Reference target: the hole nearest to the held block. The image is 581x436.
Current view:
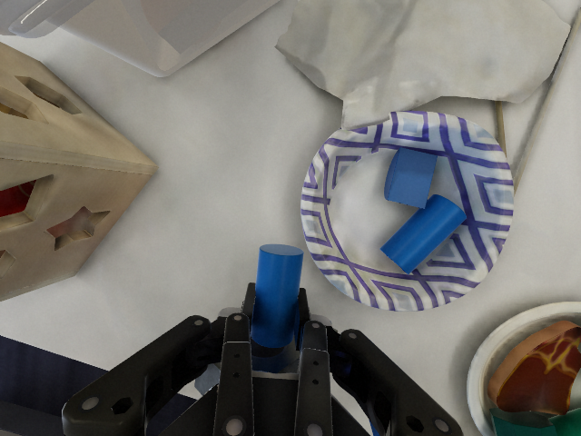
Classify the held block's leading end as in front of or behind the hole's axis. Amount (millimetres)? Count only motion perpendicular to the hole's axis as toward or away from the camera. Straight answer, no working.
in front, 0.4 mm
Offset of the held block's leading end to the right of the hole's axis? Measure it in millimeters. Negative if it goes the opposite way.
+5.6
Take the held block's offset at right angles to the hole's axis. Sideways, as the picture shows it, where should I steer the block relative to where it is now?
Further left
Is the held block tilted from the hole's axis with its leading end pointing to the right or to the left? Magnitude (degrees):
right, 1°
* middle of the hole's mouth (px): x=262, y=342
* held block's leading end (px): x=272, y=334
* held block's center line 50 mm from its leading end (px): x=280, y=264
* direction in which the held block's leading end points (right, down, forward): [-0.11, 0.99, 0.12]
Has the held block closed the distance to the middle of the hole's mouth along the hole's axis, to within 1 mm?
no
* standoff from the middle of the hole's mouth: 6.9 mm
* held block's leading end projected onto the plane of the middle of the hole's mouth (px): x=271, y=343
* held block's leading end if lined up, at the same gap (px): x=264, y=333
